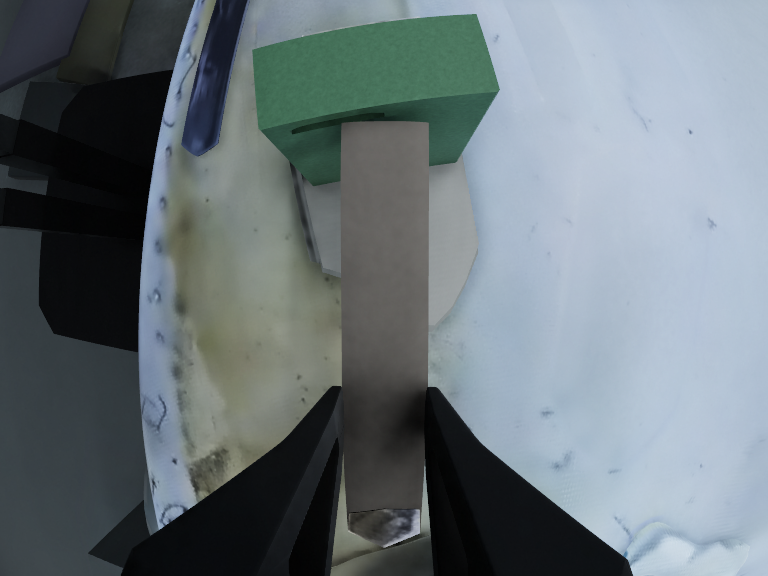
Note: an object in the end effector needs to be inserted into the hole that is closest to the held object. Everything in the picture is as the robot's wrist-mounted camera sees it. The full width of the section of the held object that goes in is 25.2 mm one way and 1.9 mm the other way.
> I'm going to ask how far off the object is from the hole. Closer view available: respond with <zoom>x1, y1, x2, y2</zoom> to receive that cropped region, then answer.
<zoom>180, 30, 620, 470</zoom>
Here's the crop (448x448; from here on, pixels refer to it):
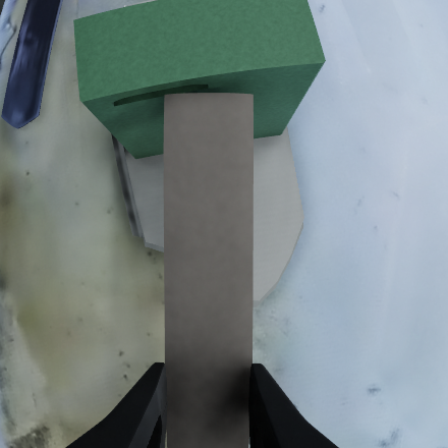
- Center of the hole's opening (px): (159, 93)
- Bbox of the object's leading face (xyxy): [164, 92, 252, 95]
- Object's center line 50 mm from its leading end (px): (208, 270)
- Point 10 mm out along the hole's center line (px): (164, 125)
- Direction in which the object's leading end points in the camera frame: [0.00, -1.00, -0.06]
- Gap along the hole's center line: 2.9 mm
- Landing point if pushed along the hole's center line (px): (207, 84)
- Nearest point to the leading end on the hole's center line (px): (160, 102)

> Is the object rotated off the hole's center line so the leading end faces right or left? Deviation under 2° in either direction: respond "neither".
Right

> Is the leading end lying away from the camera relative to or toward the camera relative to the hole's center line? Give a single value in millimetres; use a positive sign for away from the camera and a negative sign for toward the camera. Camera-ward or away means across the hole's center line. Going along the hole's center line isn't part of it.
-0.4

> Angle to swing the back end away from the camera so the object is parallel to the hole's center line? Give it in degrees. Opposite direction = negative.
-1

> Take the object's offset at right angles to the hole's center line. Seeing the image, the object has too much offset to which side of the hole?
The right

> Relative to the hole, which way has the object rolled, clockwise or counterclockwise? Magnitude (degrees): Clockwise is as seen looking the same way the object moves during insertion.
0°

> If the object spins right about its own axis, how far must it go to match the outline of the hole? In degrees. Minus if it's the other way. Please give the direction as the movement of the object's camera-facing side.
0
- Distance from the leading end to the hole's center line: 13.8 mm
